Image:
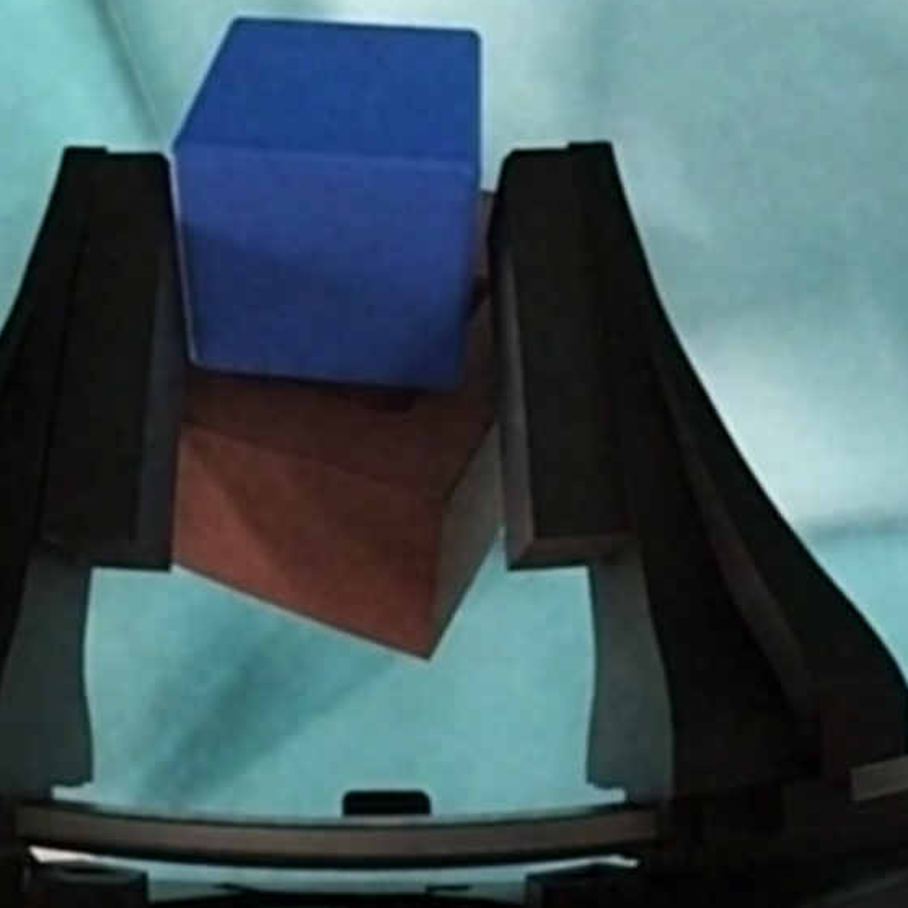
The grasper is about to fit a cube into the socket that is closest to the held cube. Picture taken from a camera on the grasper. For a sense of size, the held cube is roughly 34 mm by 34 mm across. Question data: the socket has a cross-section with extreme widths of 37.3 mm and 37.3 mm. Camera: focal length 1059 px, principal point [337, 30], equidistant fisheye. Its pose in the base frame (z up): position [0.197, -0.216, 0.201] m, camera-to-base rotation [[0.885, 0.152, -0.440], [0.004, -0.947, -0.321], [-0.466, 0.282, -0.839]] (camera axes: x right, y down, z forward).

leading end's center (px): [339, 297]
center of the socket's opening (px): [338, 311]
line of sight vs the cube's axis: 49°
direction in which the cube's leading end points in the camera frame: [0.00, 0.90, 0.44]
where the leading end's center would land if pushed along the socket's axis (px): [339, 352]

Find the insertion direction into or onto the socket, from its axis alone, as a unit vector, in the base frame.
[0.00, -1.00, 0.00]

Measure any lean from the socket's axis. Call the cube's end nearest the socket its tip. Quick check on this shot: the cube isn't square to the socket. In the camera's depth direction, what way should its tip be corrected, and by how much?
Toward the camera, 8°

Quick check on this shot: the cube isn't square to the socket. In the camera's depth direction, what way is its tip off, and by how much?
Away from the camera, 8°

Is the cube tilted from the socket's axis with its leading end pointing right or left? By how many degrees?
0°

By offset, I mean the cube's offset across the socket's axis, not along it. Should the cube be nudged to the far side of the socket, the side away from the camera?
Yes

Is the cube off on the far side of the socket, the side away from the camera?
No

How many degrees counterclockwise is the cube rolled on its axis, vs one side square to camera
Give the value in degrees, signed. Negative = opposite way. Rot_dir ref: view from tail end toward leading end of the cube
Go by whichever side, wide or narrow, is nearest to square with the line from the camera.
-7

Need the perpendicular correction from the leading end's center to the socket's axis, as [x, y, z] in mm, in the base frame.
[-4.9, 0.0, -9.1]

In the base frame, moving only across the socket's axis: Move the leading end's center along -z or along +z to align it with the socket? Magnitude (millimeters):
-z, 9.1 mm

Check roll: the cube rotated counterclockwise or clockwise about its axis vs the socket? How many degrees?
counterclockwise, 19°

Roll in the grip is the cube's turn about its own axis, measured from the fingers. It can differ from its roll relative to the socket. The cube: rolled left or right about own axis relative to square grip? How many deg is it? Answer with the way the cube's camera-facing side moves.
left, 6°

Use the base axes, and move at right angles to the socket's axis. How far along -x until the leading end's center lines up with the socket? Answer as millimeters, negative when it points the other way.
4.9
